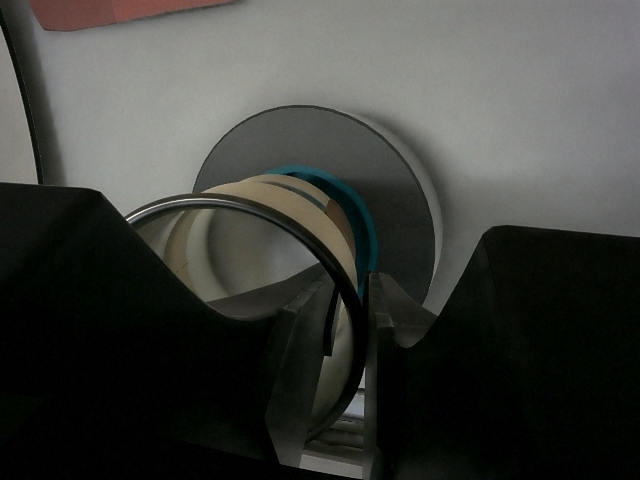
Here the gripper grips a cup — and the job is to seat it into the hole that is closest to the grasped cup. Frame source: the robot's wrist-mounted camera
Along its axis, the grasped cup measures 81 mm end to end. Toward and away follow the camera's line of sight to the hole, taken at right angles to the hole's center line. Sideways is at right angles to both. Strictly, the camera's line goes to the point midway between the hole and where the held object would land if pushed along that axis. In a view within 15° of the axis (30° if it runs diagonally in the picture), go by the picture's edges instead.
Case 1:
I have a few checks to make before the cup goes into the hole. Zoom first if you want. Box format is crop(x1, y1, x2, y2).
crop(140, 70, 400, 330)
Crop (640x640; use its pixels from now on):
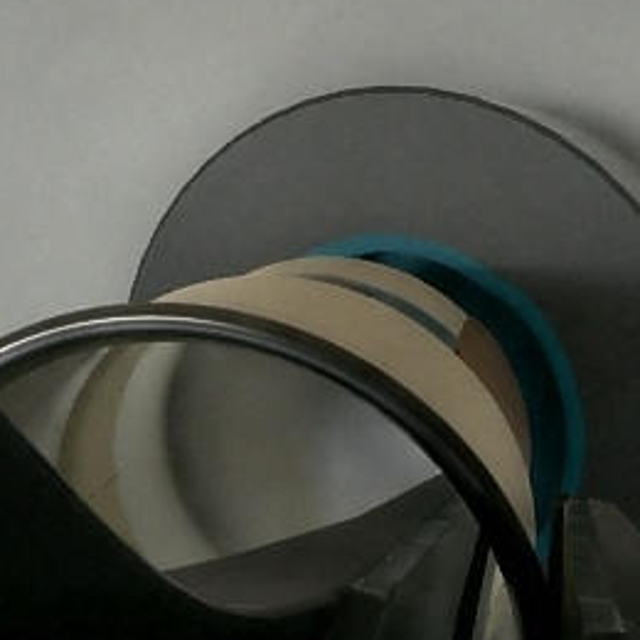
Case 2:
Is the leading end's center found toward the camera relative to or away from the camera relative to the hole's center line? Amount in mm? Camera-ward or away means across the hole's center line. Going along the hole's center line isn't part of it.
2.5 mm away
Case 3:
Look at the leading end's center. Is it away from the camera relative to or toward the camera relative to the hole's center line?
away
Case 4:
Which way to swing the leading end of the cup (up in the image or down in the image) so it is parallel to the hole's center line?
down
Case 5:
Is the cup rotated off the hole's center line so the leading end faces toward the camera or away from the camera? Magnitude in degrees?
11° away
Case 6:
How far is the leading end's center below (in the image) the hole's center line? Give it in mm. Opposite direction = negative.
-2.9
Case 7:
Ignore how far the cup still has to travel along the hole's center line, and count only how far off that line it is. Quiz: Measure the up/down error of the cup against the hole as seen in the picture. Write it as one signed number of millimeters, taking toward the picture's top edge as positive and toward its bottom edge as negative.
+2.9 mm
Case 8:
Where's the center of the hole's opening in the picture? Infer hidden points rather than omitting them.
(387, 430)
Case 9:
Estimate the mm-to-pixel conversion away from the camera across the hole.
4.6
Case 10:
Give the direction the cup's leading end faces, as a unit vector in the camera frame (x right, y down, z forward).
[0.11, -0.29, 0.95]
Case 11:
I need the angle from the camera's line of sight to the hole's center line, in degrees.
28
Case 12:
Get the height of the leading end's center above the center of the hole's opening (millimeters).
13.0
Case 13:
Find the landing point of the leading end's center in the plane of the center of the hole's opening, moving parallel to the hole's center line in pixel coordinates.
(370, 422)
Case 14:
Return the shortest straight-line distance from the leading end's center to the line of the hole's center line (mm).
3.9
